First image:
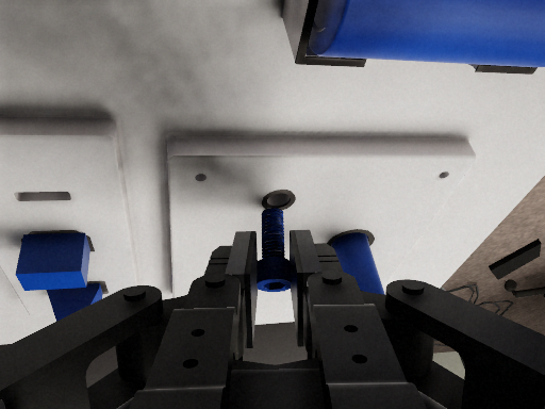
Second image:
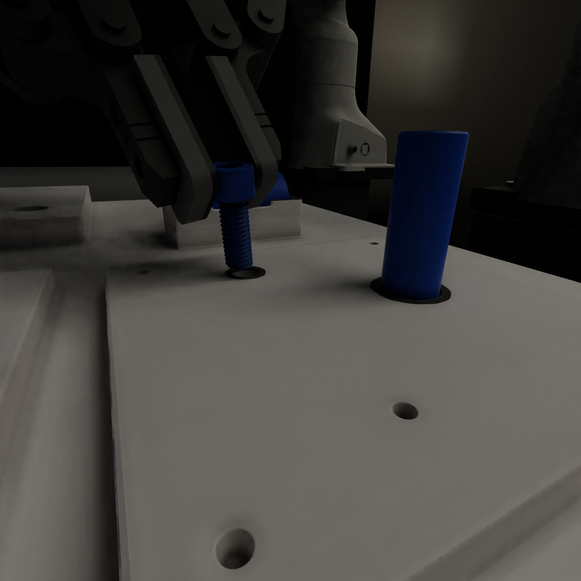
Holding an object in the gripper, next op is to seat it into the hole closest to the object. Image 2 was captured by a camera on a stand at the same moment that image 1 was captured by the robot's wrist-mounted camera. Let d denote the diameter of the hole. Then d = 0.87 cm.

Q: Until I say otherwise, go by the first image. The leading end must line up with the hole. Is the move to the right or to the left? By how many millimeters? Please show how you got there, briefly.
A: Leading end at (272, 212), hole at (278, 200)
Gap along the axis ≈ 3.8 mm
Pushed straight in, it lands at (270, 204)
Its miss has a component of 8.4 px to the left
Scale that way ≈ 2.7 px/mm
Offset = 8.4 / 2.7 = 3.1 mm
Answer: Right, 3.1 mm

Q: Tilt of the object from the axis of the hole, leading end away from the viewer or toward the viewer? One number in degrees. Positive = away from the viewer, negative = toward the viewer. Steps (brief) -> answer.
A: If it were straight, the object would be seen about 55° from end-on
It's seen about 60° from end-on
Its rear end leans 60 - 55 = 5° away from the viewer, so its leading end points toward the viewer
Answer: -5

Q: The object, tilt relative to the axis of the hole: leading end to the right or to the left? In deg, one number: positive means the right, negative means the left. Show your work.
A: Leading end at (272, 212)
20 mm back along its center line: (273, 262)
If it were straight, that would be at (280, 259)
The difference has a component of 7.8 px to the left
At about 2.92 px/mm, that's 7.8 / 2.92 = 2.7 mm
Its rear end leans asin(2.7 / 20) = 8° that way, so its leading end points to the right
Answer: 8

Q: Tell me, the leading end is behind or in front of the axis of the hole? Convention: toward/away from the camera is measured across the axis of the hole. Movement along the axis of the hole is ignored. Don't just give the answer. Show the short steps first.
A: The first image: leading end at (272, 212), hole at (278, 200)
The second image: leading end at (239, 263), hole at (245, 272)
Let g be the gap along the axis, d the offset away from the first image's camera, and s the offset to the right in the first image
s ≈ -3.1 mm
In the first image it looks 3.8 mm out along the axis: 0.8 g + 0.6 d + 0.01 s = 3.8
In the second image it looks 2.7 mm out along the axis: 0.95 g - 0.27 d + 0.19 s = 2.7
Solving: g = 3.8 mm, d = 1.3 mm
Answer: Behind
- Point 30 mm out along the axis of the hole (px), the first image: (292, 272)
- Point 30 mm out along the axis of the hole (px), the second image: (242, 171)
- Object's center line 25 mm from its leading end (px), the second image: (230, 178)
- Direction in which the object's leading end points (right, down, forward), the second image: [0.02, 0.86, 0.52]
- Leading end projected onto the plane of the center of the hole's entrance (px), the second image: (239, 275)

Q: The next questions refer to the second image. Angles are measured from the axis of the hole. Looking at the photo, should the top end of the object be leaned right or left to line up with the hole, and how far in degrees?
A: Right, 3°

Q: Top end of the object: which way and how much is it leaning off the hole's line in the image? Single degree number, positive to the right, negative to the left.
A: -3°
